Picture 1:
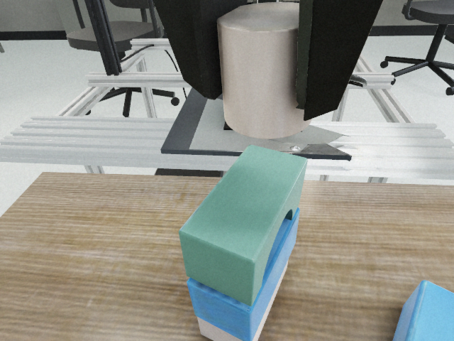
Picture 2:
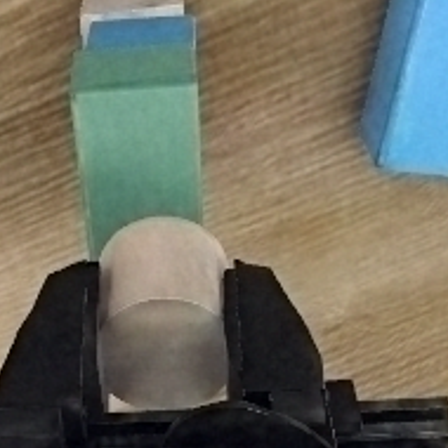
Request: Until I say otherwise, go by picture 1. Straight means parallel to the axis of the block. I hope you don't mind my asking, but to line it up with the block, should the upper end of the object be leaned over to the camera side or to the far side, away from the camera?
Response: Far side
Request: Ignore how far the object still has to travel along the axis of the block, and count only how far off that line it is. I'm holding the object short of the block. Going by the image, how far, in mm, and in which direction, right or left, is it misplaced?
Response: 5 mm, right
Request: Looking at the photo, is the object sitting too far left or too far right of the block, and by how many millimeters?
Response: Too far right, 5 mm
